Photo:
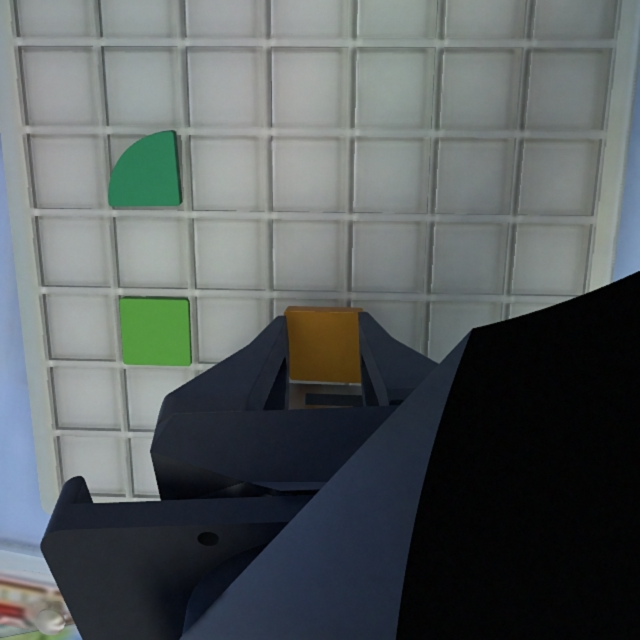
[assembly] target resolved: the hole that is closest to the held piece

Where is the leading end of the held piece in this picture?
(328, 378)

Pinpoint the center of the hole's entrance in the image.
(346, 400)

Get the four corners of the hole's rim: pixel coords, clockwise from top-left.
(305, 393), (388, 396), (389, 407), (303, 404)

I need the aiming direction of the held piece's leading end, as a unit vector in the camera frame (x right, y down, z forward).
[0.07, 0.91, 0.41]

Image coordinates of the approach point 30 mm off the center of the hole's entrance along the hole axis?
(348, 319)

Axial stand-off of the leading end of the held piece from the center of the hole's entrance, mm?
2 mm

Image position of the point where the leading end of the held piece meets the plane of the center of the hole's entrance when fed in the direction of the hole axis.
(328, 384)

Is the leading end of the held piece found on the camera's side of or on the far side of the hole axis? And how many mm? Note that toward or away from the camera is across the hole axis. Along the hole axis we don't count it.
10 mm to the far side

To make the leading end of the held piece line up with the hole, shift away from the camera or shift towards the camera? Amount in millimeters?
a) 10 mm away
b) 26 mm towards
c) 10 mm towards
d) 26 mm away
c

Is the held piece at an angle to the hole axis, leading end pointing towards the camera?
yes

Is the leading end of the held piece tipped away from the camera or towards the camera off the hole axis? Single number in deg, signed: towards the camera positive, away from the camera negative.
+3

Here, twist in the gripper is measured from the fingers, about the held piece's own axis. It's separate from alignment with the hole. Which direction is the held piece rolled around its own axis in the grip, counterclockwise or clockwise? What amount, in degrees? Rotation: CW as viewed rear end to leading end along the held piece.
12° clockwise

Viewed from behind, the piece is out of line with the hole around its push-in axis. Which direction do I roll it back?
Counterclockwise

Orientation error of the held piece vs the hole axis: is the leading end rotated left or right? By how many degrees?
4° right
